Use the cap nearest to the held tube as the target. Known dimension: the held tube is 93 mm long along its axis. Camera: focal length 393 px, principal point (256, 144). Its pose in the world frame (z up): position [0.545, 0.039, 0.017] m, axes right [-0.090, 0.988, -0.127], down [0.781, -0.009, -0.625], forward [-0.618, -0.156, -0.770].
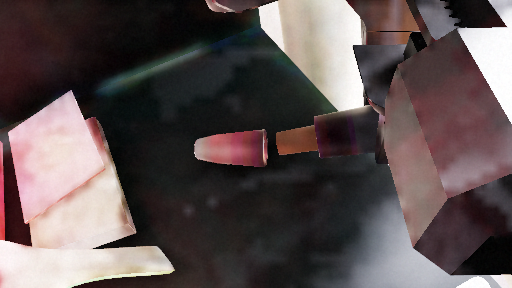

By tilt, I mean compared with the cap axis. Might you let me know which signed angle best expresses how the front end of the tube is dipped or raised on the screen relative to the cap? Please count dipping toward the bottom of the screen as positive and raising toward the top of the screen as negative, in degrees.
+9°
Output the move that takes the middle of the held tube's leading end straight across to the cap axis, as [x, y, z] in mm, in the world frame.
[0.6, 0.0, -2.6]
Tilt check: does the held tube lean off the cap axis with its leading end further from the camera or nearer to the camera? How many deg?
further, 1°
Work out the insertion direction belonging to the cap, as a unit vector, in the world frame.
[0.00, -1.00, 0.00]
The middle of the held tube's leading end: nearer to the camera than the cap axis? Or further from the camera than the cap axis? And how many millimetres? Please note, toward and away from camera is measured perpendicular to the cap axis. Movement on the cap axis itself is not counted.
Unclear from this view: probably between 12.0 mm nearer and 4.0 mm further. I'd look again from closer, or from another side.
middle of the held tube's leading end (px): (277, 143)
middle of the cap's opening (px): (265, 148)
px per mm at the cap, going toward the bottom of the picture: 2.0
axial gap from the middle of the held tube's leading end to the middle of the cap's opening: 6.2 mm
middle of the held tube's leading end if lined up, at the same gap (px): (278, 148)
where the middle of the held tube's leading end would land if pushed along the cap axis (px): (265, 143)
